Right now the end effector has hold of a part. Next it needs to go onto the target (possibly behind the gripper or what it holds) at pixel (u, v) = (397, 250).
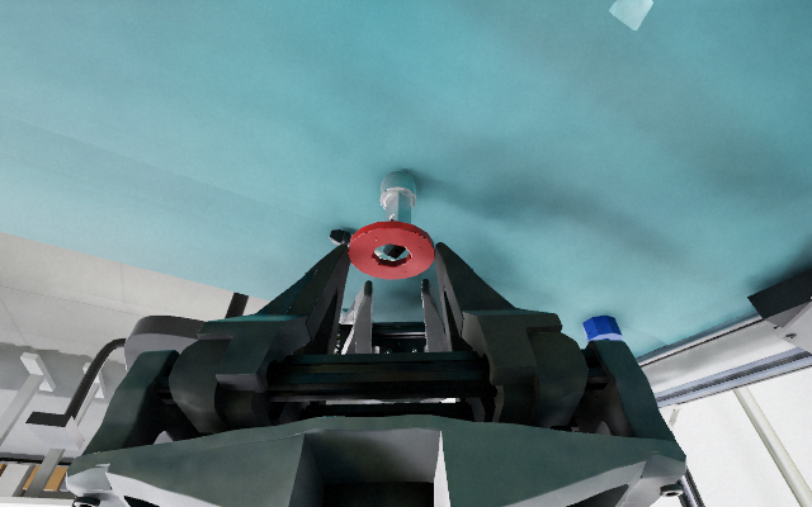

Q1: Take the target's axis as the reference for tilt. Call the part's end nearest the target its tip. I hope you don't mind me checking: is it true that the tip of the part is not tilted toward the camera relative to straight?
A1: No
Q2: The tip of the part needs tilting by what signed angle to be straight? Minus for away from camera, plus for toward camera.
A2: -4°
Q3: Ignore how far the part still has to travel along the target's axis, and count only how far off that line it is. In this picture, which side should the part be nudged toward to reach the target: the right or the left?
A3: It should be nudged toward the right.
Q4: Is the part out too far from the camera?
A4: No
